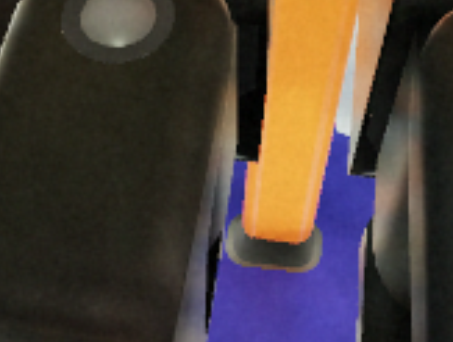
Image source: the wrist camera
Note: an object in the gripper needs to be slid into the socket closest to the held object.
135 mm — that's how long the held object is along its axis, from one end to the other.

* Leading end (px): (276, 227)
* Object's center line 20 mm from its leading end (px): (287, 155)
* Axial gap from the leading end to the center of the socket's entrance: 1.8 mm
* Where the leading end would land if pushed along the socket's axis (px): (276, 233)
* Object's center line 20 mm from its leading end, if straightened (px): (287, 145)

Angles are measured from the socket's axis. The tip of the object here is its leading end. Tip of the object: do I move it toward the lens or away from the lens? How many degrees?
Toward the lens, 5°

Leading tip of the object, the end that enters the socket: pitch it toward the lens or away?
Toward the lens

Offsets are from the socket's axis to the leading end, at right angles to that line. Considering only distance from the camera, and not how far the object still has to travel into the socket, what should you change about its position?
Move it closer to the camera

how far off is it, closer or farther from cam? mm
farther, 1.5 mm
